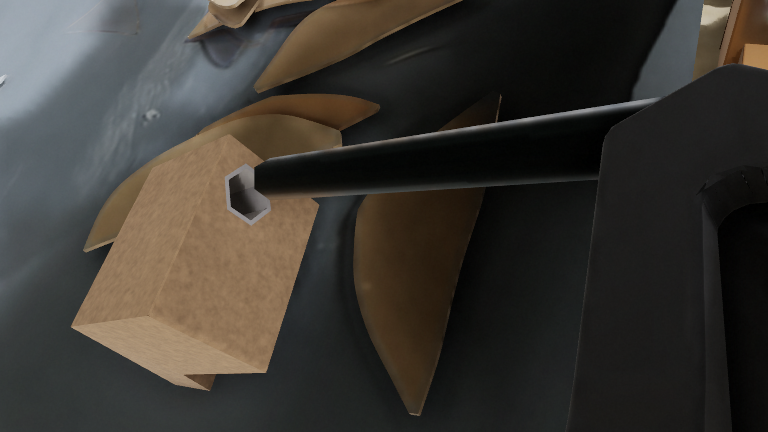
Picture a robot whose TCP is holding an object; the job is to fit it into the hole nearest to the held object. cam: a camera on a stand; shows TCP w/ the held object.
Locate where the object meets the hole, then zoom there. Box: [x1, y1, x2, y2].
[150, 20, 430, 300]
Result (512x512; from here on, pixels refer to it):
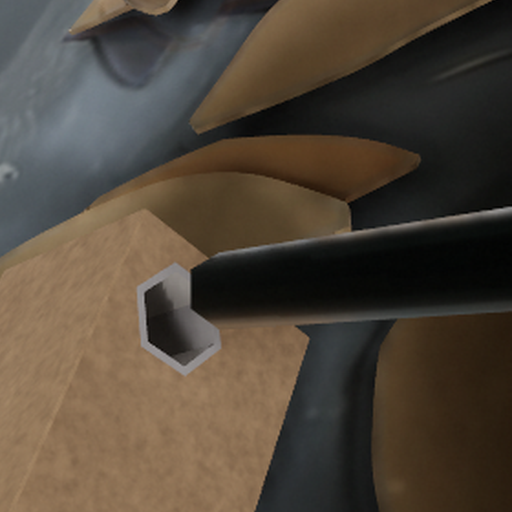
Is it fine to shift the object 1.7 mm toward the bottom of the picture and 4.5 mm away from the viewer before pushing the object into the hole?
No. Swing the object's rear end 7° toward the top of the picture and 9° away from the viewer, pivoting on its leading end. Then make that move, and push it straight in.
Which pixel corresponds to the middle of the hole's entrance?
x=180, y=318
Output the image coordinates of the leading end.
x=216, y=291
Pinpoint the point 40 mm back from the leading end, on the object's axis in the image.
x=467, y=263
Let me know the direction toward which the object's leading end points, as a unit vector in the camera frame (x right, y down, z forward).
[-0.71, 0.02, 0.71]
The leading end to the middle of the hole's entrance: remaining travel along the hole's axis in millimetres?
13.0 mm
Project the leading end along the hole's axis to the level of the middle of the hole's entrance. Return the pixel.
x=148, y=314
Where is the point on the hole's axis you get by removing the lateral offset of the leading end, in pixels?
x=247, y=296
